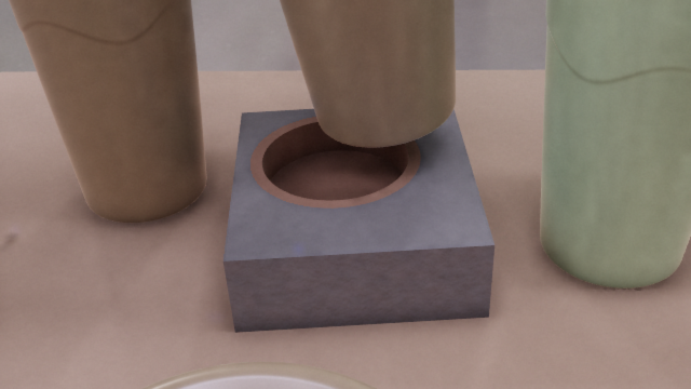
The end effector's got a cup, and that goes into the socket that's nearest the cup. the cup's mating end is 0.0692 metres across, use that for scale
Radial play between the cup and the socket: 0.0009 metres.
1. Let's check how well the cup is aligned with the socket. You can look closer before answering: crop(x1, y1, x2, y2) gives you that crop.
crop(240, 0, 610, 370)
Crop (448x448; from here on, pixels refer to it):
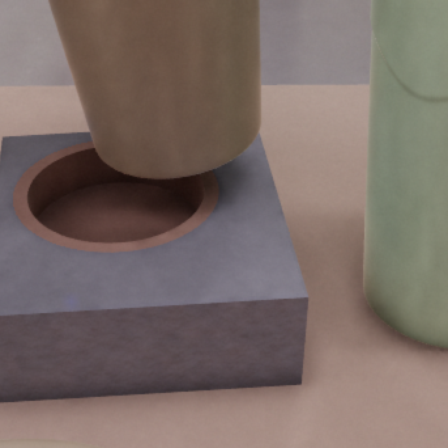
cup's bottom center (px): (177, 132)
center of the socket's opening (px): (115, 190)
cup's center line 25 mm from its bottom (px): (168, 76)
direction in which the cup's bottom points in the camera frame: [0.17, 0.78, 0.61]
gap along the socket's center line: 19.9 mm
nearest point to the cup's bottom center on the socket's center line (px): (113, 147)
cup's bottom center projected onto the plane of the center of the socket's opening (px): (178, 174)
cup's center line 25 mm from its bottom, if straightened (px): (176, 74)

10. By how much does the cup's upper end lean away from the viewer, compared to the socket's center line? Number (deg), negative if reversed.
-2

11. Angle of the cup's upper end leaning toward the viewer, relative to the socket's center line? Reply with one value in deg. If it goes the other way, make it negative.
2

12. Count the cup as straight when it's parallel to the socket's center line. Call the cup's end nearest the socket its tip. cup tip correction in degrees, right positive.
-7

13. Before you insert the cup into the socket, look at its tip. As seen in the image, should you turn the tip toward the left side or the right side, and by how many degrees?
The left side, 7 degrees

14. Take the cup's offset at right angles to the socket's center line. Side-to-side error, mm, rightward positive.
25.5 mm

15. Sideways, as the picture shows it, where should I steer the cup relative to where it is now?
Further left

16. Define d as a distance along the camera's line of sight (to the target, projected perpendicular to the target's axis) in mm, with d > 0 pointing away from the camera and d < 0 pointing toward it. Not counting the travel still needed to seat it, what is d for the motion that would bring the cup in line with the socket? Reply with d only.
-10.0
